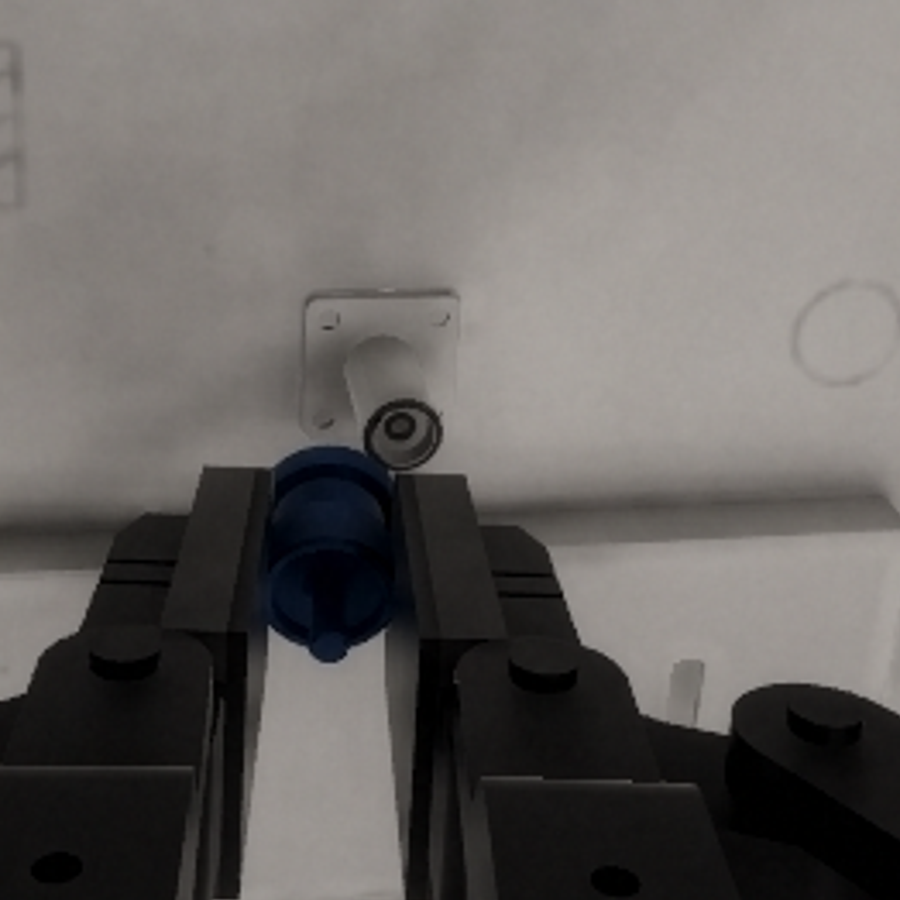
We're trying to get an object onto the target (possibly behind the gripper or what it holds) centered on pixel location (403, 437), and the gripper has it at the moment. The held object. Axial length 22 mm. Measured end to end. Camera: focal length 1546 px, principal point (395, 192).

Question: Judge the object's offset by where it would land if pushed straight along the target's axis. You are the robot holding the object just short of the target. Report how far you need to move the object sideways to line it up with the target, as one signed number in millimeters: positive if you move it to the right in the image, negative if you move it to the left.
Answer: +9.2 mm
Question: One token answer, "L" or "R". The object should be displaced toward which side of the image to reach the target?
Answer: R
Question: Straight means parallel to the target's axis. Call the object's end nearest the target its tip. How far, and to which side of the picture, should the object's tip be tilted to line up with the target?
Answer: 8° to the left
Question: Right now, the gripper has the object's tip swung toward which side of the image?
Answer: Right
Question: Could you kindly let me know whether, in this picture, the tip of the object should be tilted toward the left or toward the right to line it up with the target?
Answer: The tip should be tilted toward the left.
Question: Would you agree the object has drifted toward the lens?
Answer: No
